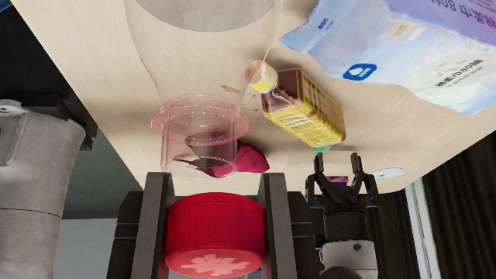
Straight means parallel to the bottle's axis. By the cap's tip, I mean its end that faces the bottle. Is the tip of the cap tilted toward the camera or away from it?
away

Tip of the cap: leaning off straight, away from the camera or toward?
Away

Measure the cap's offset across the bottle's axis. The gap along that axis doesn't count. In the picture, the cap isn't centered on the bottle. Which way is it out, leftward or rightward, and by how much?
Rightward, 5.5 mm

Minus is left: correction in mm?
-5.5 mm
